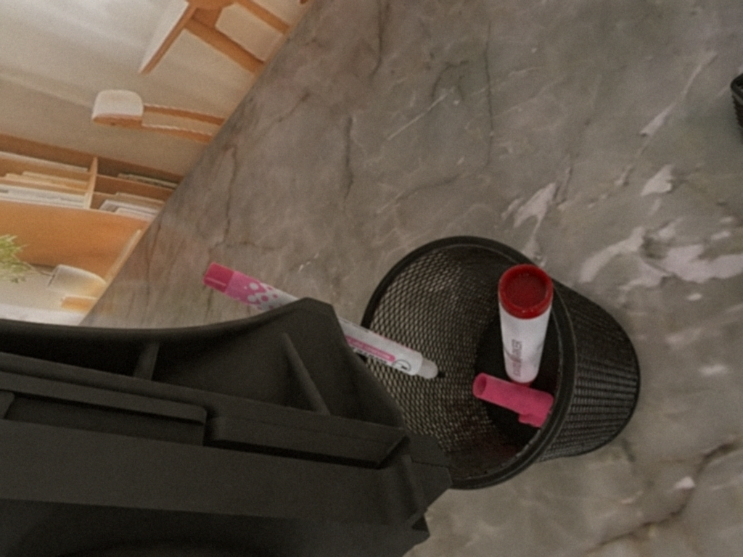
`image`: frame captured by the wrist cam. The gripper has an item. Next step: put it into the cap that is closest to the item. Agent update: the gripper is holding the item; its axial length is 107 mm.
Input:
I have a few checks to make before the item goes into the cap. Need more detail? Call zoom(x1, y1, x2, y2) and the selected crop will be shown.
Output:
zoom(380, 340, 510, 470)
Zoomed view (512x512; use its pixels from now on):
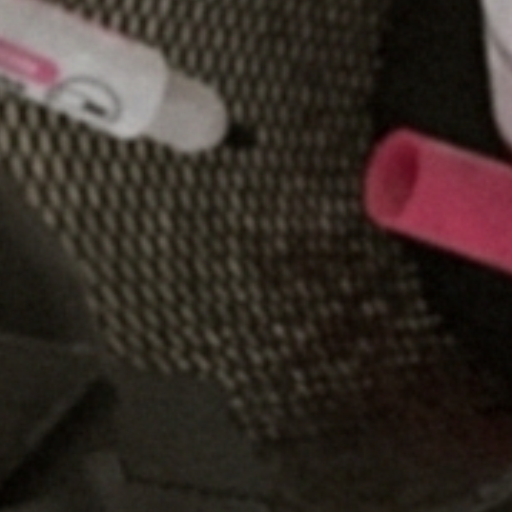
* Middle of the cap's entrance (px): (392, 177)
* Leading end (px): (257, 145)
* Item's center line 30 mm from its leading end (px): (23, 43)
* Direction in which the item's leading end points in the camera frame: [0.86, 0.42, 0.28]
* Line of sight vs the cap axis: 57°
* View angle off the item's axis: 60°
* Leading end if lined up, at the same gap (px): (261, 131)
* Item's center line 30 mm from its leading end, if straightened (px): (14, 61)

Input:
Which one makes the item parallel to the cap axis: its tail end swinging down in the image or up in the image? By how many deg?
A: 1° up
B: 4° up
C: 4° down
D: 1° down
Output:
C

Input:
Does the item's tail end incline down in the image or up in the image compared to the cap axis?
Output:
Up
